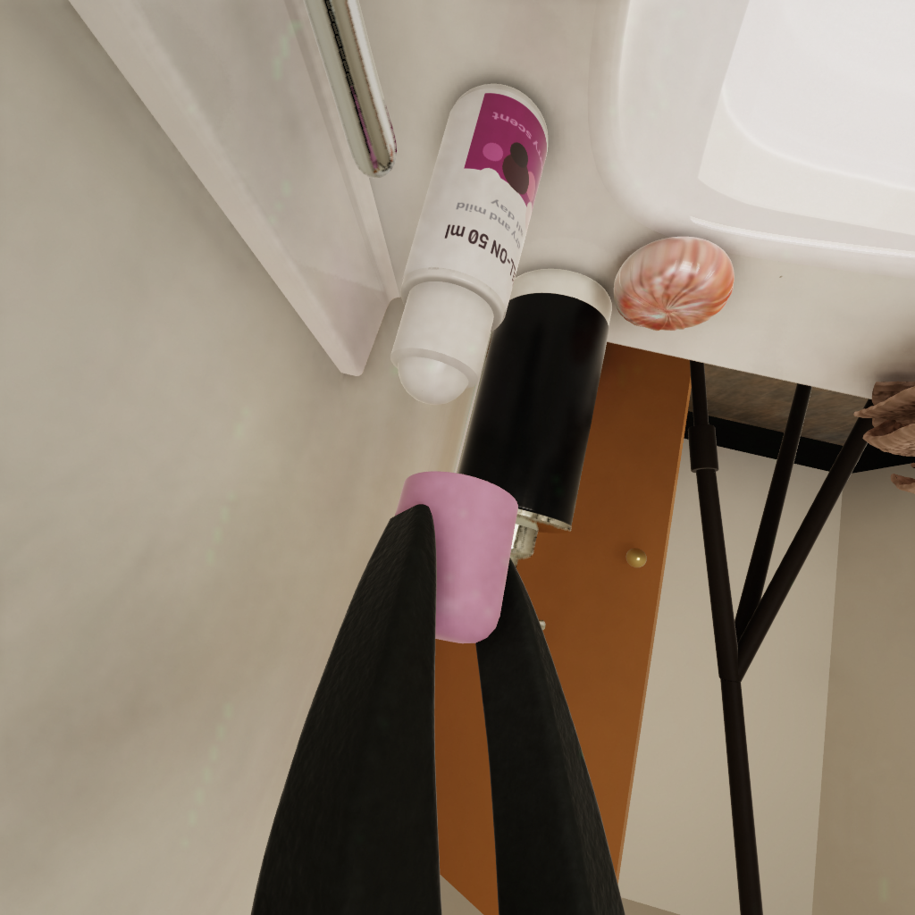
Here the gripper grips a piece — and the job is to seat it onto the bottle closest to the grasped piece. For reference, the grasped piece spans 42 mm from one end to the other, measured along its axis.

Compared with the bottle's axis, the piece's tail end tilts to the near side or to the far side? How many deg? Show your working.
If it were straight, the piece would be seen about 85° from end-on
It's seen about 69° from end-on
Its tail end leans 85 - 69 = 16° to the near side, so its leading end points to the far side
Answer: near side, 16°
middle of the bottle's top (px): (425, 401)
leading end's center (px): (460, 497)
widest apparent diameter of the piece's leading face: 117 px
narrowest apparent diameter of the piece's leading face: 41 px
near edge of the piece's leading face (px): (470, 475)
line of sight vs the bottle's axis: 73°
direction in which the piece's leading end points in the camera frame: [0.21, -0.88, 0.43]
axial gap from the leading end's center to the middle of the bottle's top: 28.0 mm
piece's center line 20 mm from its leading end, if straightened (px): (445, 559)
